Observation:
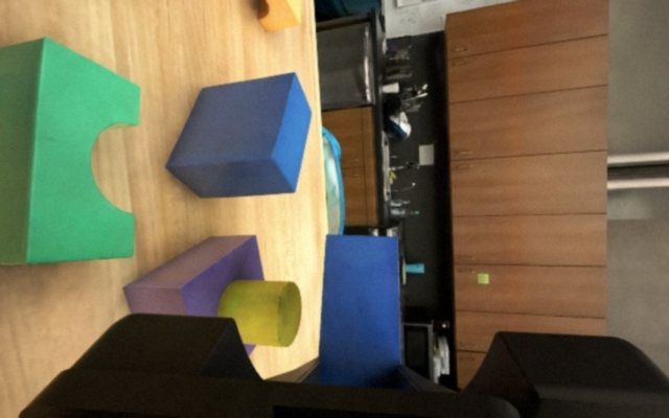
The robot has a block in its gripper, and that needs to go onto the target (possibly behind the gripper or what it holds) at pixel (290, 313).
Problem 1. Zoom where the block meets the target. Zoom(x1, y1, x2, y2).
zoom(170, 158, 430, 418)
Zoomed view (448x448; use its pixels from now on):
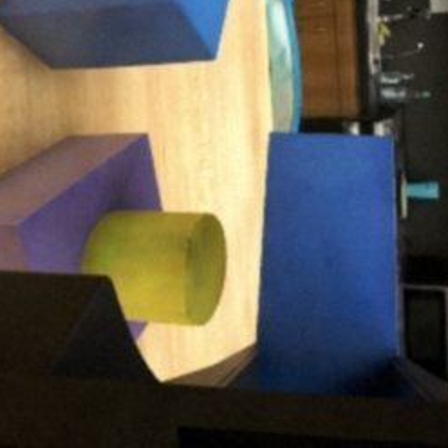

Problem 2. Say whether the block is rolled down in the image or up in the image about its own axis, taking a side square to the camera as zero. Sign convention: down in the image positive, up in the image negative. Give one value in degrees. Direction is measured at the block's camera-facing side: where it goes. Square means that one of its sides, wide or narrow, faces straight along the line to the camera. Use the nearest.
-2

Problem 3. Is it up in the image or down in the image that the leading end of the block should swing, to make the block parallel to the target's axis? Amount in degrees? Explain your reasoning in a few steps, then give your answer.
Leading end at (271, 270)
30 mm back along its center line: (362, 275)
If it were straight, that would be at (361, 275)
The difference has a component of 0.6 px up in the image
At about 3.25 px/mm, that's 0.6 / 3.25 = 0.2 mm
Its back end leans asin(0.2 / 30) = 0° that way
=> 0°

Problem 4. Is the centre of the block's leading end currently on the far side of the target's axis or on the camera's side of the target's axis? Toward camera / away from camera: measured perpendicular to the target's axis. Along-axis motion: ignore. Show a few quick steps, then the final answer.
Leading end at (271, 270), target at (207, 267)
Gap along the axis ≈ 25.3 mm
Pushed straight on, it lands at (202, 266)
Its miss has a component of 5.2 px towards the camera
Scale that way ≈ 1.16 px/mm
Offset = 5.2 / 1.16 = 4.5 mm
=> Camera's side

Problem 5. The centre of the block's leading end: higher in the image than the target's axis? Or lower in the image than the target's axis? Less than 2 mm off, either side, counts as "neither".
neither

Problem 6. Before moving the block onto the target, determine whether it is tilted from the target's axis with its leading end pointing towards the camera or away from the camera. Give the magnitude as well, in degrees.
12° towards
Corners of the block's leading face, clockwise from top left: (267, 129), (284, 180), (275, 380), (249, 428)
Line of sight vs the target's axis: 66°
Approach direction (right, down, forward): [-0.96, 0.04, 0.28]
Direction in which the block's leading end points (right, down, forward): [-1.00, -0.02, 0.08]
